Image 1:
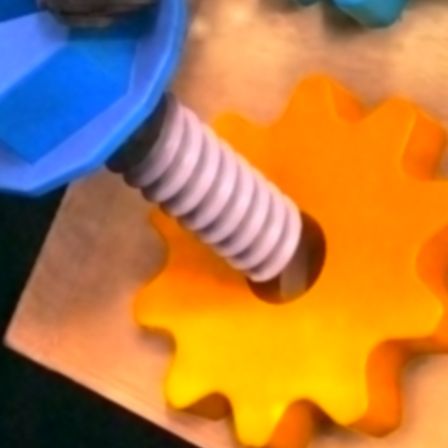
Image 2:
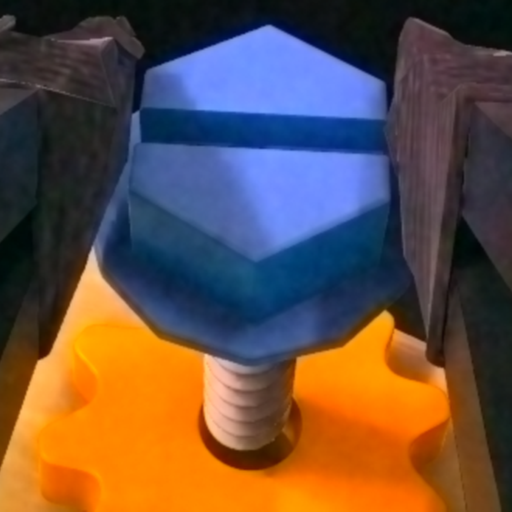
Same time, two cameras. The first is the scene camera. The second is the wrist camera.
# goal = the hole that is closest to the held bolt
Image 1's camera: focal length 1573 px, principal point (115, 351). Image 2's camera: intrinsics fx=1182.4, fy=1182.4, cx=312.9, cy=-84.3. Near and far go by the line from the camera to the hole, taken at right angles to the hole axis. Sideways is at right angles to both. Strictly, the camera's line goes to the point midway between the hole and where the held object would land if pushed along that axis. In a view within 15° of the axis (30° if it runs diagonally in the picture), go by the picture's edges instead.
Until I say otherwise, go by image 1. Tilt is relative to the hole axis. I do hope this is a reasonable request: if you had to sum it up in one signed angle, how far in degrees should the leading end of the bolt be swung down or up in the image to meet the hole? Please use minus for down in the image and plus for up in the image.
+9°
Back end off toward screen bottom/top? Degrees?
Toward screen top, 9°
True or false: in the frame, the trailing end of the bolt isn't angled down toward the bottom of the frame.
True
